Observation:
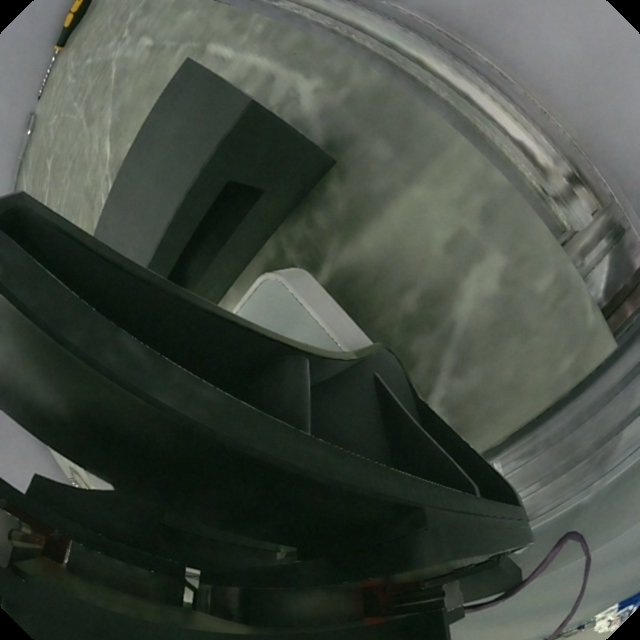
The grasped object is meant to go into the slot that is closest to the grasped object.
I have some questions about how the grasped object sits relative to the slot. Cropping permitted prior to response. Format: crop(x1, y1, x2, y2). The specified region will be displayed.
crop(40, 100, 350, 410)
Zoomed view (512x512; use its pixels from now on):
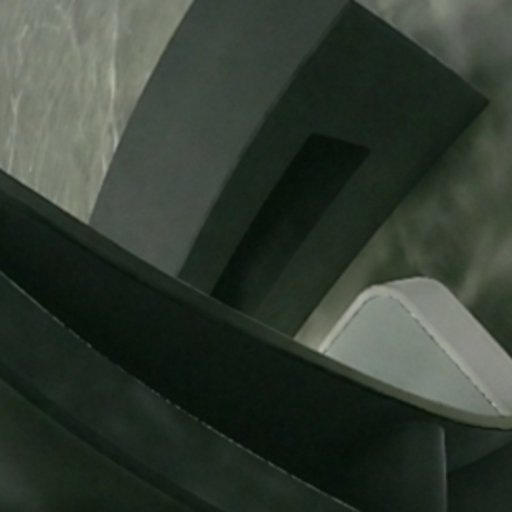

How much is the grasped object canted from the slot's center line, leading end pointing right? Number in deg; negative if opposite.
0

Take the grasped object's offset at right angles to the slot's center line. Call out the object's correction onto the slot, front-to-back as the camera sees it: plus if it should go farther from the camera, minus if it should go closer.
-20 mm

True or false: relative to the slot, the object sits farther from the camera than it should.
True
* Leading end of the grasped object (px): [328, 355]
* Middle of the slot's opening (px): [264, 256]
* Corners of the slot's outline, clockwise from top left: [311, 132], [374, 147], [238, 339], [176, 359]
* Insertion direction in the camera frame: [-0.67, -0.74, 0.05]
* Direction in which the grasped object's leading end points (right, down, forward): [-0.67, -0.74, 0.06]

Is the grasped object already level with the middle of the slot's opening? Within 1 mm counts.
No
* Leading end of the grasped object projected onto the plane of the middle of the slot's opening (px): [274, 289]
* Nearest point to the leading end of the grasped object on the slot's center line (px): [325, 331]
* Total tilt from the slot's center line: 1°
